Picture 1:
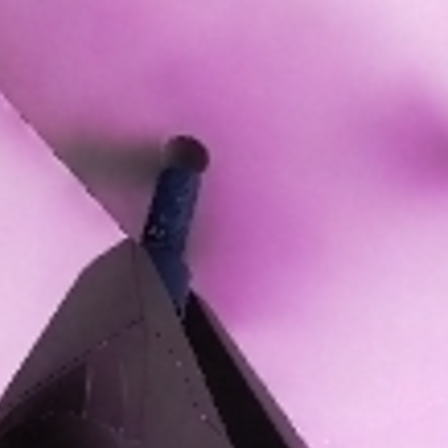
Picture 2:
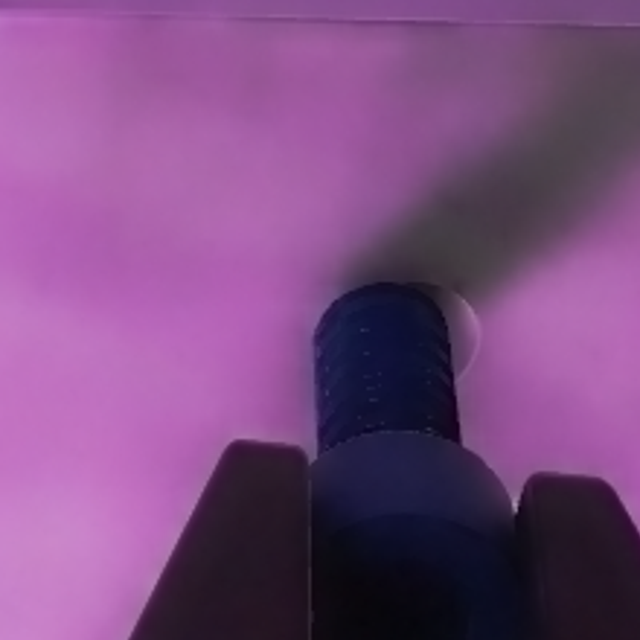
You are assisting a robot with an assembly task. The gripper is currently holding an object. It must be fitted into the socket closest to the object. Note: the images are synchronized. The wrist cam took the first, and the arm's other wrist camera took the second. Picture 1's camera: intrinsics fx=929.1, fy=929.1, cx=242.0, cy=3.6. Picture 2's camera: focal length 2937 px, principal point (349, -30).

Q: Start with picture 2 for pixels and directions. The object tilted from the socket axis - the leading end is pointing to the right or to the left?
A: right
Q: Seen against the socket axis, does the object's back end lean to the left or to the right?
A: left
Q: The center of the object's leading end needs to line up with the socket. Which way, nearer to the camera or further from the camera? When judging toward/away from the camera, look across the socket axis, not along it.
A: further
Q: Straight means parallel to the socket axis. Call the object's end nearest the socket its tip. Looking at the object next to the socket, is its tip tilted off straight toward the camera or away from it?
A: Its tip is tilted off away from the camera.
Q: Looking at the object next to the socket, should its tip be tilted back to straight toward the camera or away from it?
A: Its tip should be tilted back toward the camera.
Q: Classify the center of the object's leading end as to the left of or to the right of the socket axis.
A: left
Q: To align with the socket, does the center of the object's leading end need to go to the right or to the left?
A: right
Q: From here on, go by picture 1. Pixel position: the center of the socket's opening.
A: (185, 156)
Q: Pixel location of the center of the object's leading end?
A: (179, 179)
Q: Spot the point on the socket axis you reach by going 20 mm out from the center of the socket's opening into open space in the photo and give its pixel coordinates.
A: (157, 224)
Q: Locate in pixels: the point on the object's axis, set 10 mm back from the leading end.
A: (168, 221)
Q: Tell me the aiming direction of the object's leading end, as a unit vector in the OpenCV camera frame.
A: [0.15, -0.62, 0.77]
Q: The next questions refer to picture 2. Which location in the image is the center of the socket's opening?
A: (405, 344)
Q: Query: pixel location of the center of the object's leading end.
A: (381, 337)
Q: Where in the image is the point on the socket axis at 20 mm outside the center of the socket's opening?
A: (485, 570)
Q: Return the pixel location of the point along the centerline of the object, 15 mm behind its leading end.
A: (391, 477)
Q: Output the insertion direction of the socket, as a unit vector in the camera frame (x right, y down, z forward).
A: [-0.20, -0.50, 0.84]
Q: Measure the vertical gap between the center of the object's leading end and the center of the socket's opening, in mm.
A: 2.5
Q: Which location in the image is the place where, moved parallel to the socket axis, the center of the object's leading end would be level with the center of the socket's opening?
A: (371, 311)
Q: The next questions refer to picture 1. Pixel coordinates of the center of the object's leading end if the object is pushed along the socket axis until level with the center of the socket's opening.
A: (183, 171)
